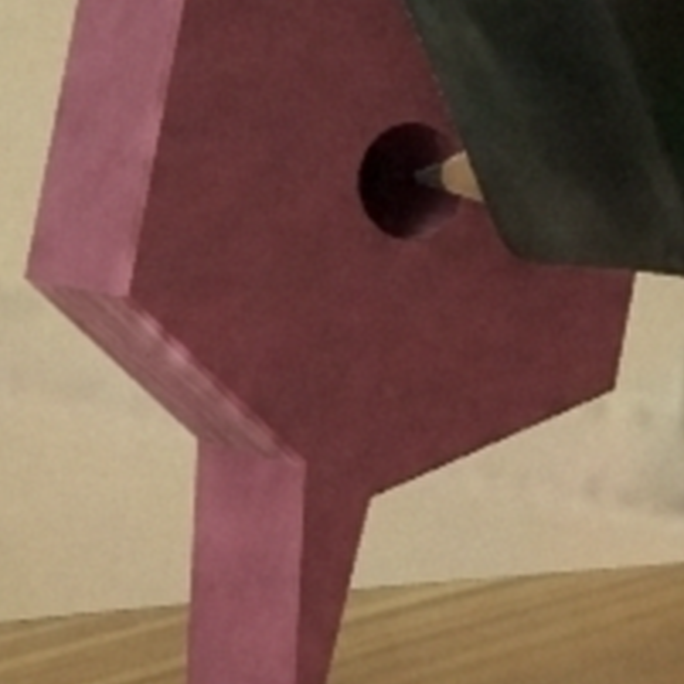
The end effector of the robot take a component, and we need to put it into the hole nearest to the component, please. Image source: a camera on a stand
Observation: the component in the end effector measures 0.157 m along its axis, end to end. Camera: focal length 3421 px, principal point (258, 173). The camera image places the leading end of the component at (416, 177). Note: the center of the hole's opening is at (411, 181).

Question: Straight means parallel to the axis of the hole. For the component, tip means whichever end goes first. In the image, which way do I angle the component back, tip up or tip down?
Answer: Tip up

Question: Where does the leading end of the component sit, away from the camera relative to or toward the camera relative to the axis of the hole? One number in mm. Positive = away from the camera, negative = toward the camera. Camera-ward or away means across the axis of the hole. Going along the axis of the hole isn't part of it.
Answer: -0.4

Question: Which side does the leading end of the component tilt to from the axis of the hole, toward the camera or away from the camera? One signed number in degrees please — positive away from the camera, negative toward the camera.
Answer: 2
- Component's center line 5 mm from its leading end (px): (450, 175)
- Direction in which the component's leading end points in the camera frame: [-0.43, 0.03, 0.90]
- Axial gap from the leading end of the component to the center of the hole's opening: 1.4 mm
